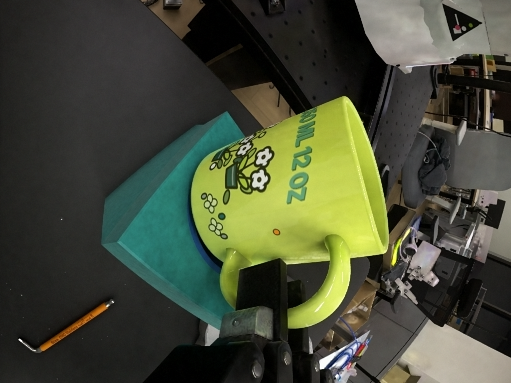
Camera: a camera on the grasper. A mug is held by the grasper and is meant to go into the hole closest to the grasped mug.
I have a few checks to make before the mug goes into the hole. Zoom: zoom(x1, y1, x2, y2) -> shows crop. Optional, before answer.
zoom(40, 30, 350, 340)
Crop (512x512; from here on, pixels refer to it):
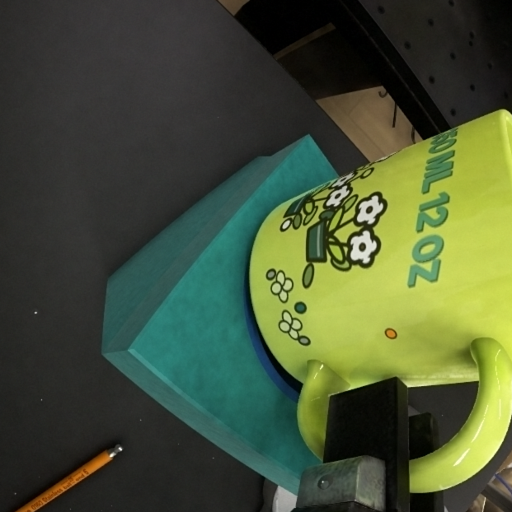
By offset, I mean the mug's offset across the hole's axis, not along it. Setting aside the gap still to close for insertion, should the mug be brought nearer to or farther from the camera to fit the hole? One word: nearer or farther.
farther
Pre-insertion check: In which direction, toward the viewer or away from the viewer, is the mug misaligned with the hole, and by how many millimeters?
Toward the viewer, 7.4 mm
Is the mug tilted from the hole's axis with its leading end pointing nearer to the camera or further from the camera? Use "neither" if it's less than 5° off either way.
neither
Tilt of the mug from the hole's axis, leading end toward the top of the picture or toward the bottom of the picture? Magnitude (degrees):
0.1° down
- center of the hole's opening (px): (329, 306)
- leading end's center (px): (323, 293)
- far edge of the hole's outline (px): (380, 293)
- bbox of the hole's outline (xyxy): [252, 215, 383, 403]
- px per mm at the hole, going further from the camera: 1.4
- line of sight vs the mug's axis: 50.8°
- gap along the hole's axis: 0.47 cm
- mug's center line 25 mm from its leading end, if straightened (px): (369, 281)
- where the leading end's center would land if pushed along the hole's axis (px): (315, 294)
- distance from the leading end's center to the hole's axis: 0.98 cm
